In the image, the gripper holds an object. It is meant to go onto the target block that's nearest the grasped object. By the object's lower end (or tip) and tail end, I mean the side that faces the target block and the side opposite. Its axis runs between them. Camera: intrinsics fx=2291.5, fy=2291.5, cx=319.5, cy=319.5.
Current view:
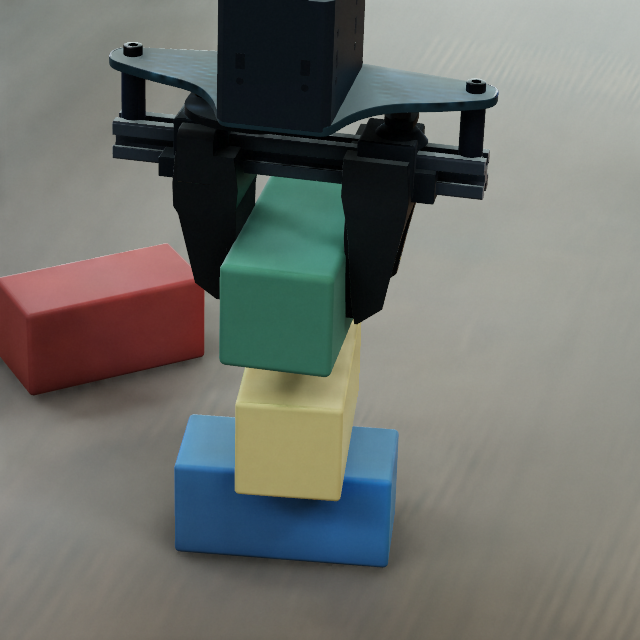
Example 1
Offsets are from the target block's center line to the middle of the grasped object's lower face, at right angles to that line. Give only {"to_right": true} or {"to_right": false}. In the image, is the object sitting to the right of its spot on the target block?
{"to_right": false}
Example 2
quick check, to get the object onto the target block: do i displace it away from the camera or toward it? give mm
away from the camera, 5.5 mm
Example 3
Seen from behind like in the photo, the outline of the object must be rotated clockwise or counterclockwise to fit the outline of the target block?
counterclockwise
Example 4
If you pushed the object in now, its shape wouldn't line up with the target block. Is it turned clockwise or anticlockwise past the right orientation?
It's turned clockwise past it.
